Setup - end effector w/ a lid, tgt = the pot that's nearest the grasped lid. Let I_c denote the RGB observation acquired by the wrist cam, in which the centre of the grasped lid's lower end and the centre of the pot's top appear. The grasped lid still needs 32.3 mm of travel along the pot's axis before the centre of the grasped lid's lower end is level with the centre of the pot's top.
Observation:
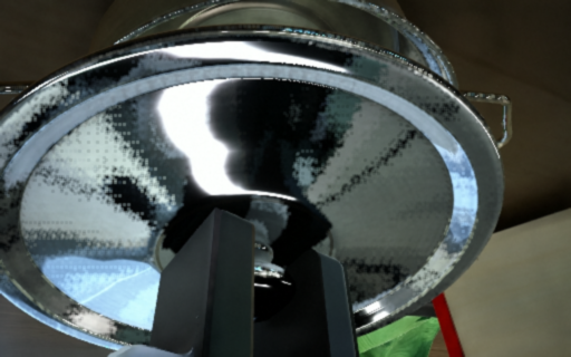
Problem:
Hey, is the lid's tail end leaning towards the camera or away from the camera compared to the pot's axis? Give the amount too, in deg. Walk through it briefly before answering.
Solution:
If it were straight, the lid would be seen about 62° from end-on
It's seen about 55° from end-on
Its tail end leans 62 - 55 = 7° towards the camera, so its leading end points away from the camera
Answer: 7° towards
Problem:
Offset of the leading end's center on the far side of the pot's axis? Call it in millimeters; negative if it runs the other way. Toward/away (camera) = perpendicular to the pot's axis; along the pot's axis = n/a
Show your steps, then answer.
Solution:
Leading end at [245, 242], pot at [266, 158]
Gap along the axis ≈ 32.3 mm
Pushed straight on, it lands at [230, 118]
Its miss has a component of 44.4 px towards the camera
Scale that way ≈ 2.6 px/mm
Offset = 44.4 / 2.6 = 17.1 mm
Answer: -17.1
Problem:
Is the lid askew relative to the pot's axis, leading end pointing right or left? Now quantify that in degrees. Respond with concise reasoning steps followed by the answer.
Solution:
Leading end at [245, 242]
10 mm back along its center line: [247, 287]
If it were straight, that would be at [250, 290]
The difference has a component of 2.4 px left
At about 5.46 px/mm, that's 2.4 / 5.46 = 0.4 mm
Its tail end leans asin(0.4 / 10) = 2° that way, so its leading end points right
Answer: 2° right
